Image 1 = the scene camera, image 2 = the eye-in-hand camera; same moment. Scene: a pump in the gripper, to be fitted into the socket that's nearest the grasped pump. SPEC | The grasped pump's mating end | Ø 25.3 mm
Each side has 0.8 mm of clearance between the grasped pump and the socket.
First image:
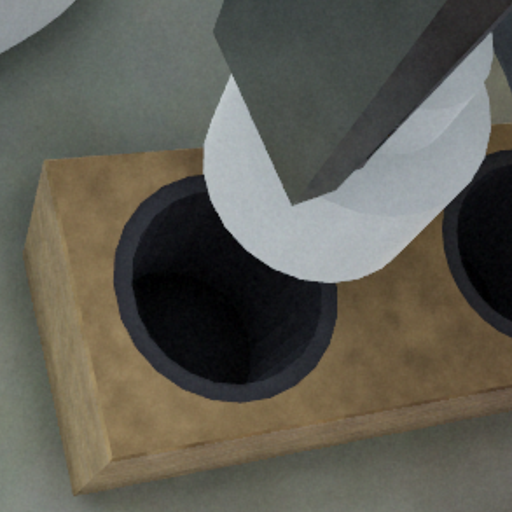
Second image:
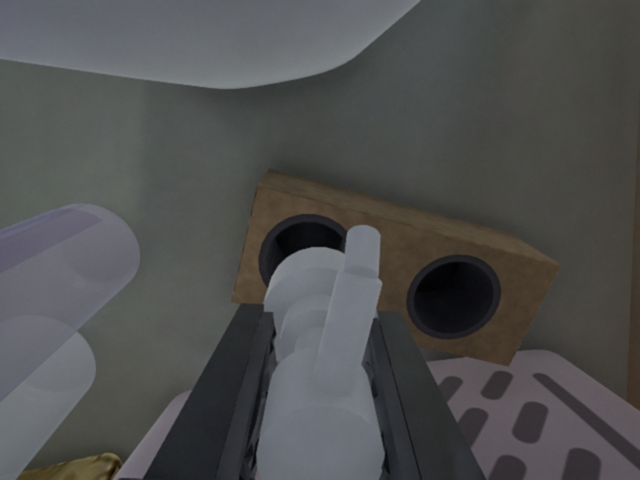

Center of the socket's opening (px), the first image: [229, 286]
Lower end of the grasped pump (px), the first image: [313, 177]
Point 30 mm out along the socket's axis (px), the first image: [314, 187]
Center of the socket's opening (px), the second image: [308, 262]
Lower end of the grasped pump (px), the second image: [318, 294]
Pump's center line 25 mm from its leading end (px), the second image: [320, 343]
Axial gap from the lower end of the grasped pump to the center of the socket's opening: 26 mm
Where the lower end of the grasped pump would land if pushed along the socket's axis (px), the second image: [317, 256]
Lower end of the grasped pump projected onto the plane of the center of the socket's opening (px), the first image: [240, 264]
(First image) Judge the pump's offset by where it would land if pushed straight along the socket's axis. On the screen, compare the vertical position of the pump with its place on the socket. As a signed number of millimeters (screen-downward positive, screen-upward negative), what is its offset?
-3 mm
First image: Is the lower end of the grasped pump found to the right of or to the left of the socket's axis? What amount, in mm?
2 mm right
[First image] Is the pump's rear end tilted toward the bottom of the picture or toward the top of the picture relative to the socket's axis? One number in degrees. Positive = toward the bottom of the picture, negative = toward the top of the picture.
-5
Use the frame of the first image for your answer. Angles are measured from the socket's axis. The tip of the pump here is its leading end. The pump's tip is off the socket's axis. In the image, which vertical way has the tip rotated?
Down
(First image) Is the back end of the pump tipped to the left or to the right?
left
